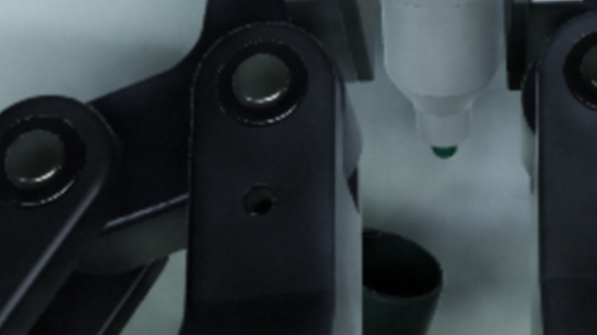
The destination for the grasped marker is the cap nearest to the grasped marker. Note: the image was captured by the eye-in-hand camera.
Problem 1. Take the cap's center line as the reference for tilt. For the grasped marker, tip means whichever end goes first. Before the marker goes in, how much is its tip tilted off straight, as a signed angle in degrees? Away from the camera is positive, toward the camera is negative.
+16°
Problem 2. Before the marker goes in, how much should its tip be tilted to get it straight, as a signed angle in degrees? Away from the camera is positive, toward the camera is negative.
-16°
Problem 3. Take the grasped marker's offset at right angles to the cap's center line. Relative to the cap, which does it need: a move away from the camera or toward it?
toward
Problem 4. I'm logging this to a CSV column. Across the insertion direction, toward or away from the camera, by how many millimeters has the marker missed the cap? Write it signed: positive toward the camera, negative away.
-2.6
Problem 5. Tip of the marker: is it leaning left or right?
Right.
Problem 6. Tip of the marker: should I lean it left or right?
Left.
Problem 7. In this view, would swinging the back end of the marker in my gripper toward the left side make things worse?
Yes
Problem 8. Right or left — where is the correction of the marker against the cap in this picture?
Left
